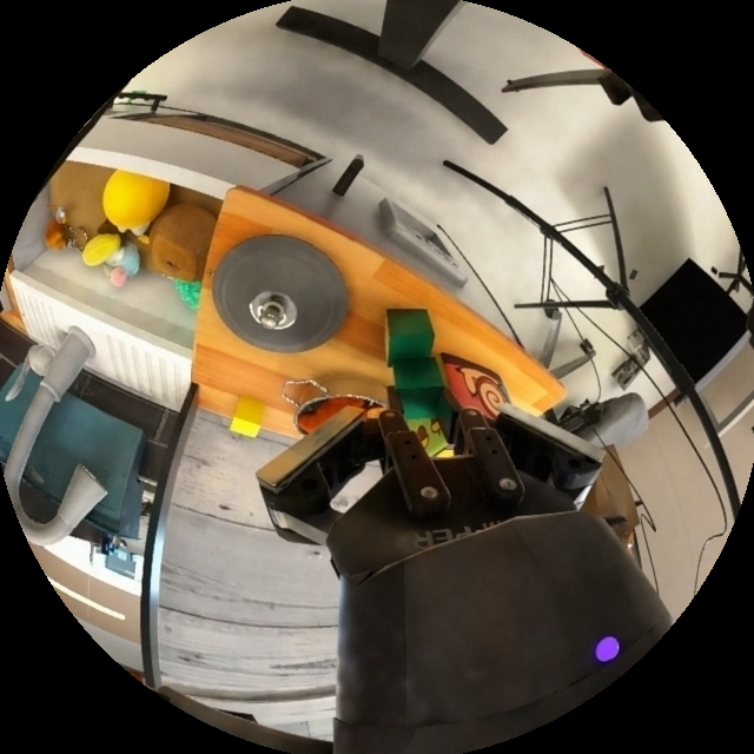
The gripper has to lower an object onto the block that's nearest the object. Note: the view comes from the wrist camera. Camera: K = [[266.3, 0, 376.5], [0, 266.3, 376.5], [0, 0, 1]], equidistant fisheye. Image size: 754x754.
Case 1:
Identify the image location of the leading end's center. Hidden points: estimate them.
(413, 374)
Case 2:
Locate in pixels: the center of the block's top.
(410, 352)
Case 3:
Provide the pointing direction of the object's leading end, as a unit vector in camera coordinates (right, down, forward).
[-0.03, -0.65, 0.76]
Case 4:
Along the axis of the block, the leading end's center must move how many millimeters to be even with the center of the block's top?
3.1 mm
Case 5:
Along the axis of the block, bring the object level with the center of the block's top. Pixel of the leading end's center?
(413, 370)
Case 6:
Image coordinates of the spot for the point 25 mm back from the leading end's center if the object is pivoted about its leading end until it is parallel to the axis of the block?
(418, 403)
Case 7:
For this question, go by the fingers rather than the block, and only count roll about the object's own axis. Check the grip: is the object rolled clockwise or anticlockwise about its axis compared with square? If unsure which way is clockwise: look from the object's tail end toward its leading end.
Anticlockwise
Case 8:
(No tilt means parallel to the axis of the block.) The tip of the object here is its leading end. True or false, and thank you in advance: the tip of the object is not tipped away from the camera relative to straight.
False
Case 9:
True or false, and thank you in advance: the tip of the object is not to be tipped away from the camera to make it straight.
True
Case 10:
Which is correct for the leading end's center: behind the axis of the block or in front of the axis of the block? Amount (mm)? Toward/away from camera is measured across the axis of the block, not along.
Behind, 18.9 mm
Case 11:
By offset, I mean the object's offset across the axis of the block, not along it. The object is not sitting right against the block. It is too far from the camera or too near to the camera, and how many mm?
Too far from the camera, by 18.9 mm.
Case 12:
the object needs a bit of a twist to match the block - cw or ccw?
cw
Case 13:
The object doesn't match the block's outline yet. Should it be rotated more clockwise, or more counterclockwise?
It should be rotated more clockwise.
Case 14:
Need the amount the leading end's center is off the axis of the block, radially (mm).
18.9 mm
